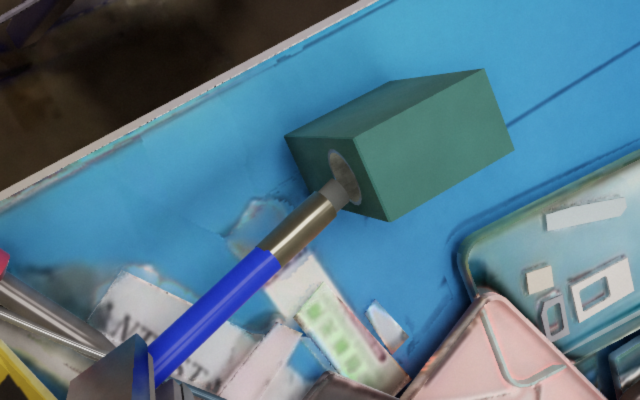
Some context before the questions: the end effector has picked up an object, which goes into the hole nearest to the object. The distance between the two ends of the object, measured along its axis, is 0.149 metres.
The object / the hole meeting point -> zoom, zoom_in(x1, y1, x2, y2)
zoom_in(220, 70, 400, 250)
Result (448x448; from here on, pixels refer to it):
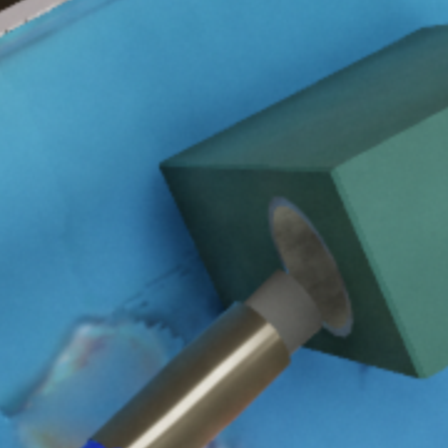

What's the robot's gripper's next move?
Tilt the object's back end 13 deg up in the image and 4 deg away from the camera, pivoting on its leading end. Shift the object 2 mm up in the image. Then slide it straight in.
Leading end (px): (299, 299)
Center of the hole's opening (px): (309, 267)
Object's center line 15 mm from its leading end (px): (203, 389)
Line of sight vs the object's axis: 69 deg
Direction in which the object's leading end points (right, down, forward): [0.69, -0.64, 0.33]
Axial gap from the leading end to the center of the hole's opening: 3 mm
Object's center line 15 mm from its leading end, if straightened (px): (182, 363)
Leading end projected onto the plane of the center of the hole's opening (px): (321, 286)
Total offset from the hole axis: 3 mm
